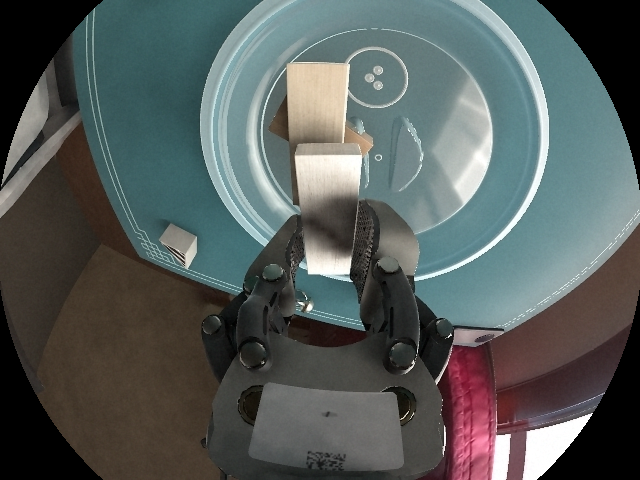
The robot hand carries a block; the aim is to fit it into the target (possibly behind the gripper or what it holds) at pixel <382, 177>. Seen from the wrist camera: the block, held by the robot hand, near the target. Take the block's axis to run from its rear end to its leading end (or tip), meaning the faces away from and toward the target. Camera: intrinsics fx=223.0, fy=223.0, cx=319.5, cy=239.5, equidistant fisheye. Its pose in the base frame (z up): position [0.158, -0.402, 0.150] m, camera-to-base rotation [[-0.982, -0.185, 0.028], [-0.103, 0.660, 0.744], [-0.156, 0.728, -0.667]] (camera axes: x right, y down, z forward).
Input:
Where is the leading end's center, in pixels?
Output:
[328, 212]

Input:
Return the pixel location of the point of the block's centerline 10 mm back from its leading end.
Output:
[328, 223]

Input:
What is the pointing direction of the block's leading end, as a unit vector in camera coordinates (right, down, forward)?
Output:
[0.03, -0.73, 0.68]

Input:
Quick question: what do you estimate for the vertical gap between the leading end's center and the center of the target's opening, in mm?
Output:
9.7 mm

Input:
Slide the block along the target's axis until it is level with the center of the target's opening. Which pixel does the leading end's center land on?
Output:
[330, 203]

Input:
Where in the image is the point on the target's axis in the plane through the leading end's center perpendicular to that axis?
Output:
[383, 186]

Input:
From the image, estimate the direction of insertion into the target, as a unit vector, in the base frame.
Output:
[0.00, 0.00, -1.00]

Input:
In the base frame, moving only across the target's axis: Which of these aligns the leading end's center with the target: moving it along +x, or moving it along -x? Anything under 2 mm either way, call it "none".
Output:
-x

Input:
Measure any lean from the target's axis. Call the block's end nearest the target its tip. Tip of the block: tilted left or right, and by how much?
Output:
Left by 7°

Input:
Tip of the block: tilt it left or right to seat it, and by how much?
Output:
Right by 7°

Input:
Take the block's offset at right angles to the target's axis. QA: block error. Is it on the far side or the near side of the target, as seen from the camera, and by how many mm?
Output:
Far side, 21.8 mm

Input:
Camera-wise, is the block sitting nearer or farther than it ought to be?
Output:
farther
